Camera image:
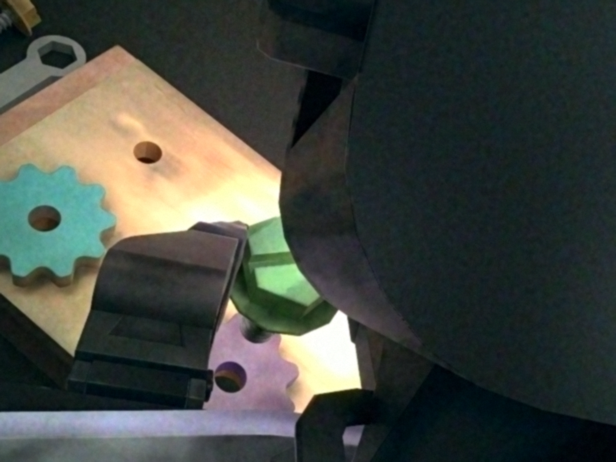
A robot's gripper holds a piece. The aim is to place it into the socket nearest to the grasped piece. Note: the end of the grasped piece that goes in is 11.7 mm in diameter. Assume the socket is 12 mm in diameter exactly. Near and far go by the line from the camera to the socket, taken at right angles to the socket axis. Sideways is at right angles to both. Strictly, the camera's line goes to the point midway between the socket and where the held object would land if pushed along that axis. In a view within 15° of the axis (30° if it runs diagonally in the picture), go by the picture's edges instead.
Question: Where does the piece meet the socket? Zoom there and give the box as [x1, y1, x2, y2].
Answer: [160, 250, 330, 420]
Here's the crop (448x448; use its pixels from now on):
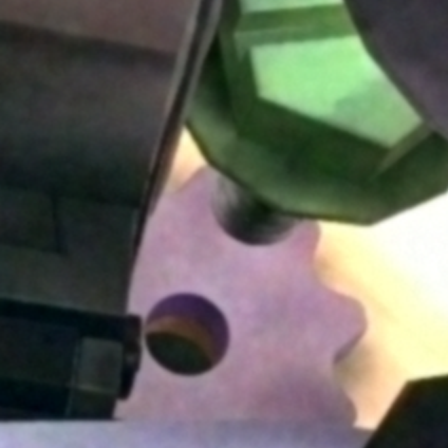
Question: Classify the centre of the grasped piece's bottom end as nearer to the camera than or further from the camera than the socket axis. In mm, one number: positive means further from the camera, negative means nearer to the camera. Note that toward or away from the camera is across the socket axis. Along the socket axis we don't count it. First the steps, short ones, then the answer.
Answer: Lower end at (251, 204), socket at (187, 333)
Gap along the axis ≈ 34.8 mm
Pushed straight in, it lands at (198, 307)
Its miss has a component of 28.3 px further from the camera
Scale that way ≈ 6.68 px/mm
Offset = 28.3 / 6.68 = 4.2 mm
Final answer: 4.2
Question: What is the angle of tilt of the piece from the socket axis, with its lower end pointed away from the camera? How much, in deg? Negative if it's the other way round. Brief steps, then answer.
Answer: If it were straight, the piece would be seen about 28° from end-on
It's seen about 21° from end-on
Its top leans 28 - 21 = 7° nearer to the camera, so its lower end points further from the camera
Final answer: 7
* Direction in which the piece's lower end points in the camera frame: [-0.24, 0.44, 0.86]
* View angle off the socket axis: 23°
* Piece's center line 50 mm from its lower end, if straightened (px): (354, 5)
